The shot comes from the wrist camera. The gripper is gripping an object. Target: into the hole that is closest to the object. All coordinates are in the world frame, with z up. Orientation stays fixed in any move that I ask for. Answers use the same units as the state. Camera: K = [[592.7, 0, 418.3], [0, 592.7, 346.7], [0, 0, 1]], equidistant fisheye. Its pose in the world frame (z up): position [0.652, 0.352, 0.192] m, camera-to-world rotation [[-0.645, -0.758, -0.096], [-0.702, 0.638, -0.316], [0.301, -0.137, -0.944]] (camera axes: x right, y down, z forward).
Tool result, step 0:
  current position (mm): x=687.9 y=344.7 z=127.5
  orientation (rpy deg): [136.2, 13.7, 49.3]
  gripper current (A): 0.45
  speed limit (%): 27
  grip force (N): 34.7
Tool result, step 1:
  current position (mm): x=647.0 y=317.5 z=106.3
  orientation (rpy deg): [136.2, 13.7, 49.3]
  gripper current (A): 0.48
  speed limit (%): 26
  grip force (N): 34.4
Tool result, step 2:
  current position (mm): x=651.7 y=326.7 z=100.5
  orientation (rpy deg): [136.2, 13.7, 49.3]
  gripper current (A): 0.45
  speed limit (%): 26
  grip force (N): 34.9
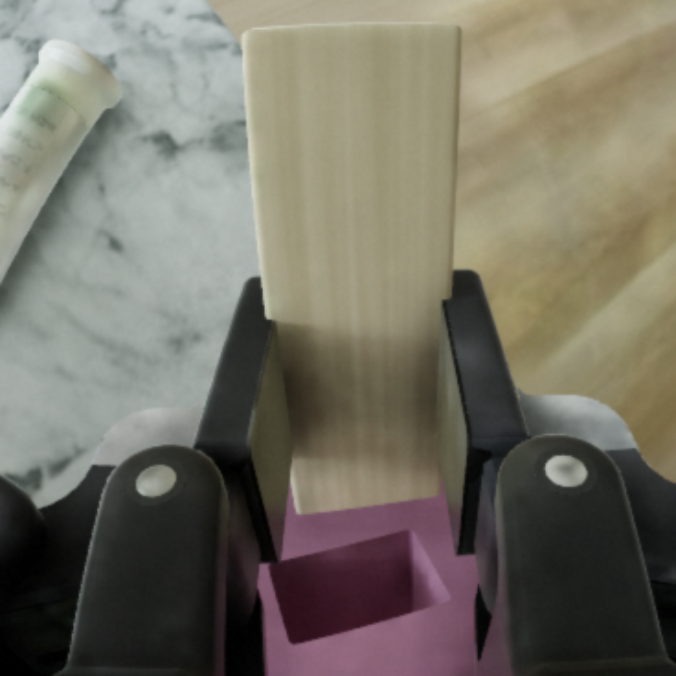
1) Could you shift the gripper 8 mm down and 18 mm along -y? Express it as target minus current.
x=0.0 y=-18.0 z=-8.0
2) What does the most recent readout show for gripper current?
0.45 A
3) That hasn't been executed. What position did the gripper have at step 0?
x=687.9 y=344.7 z=127.5
